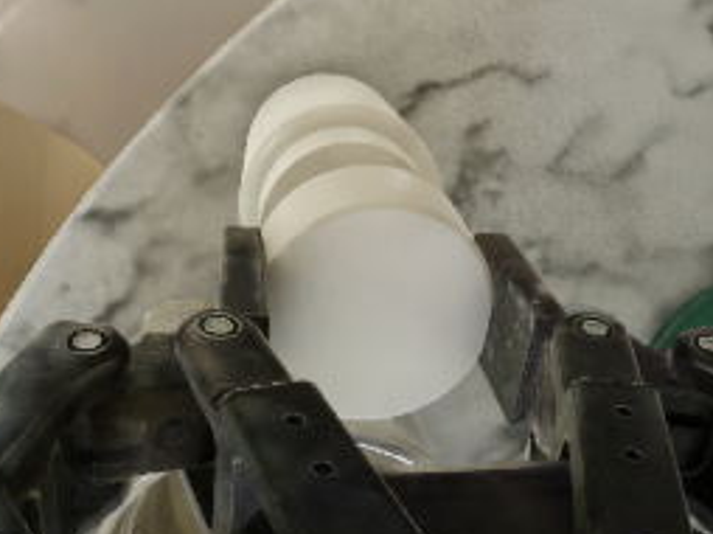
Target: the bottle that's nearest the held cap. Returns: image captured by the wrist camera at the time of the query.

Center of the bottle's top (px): (351, 234)
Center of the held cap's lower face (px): (362, 273)
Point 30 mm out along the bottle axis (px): (364, 279)
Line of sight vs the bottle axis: 17°
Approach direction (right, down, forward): [0.05, -0.21, 0.98]
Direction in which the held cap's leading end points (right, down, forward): [-0.01, -0.35, 0.94]
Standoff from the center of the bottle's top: 19 mm
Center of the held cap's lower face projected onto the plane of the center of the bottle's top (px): (354, 245)
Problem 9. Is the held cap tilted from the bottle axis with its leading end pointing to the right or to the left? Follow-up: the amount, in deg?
Left, 1°
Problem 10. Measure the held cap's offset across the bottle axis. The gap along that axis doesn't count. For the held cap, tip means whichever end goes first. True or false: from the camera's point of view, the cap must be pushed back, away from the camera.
False
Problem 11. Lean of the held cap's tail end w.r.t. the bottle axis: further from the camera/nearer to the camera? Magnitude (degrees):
Further, 9°
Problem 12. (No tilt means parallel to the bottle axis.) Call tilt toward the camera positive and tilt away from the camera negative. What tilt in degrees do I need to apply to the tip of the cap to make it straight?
-9°
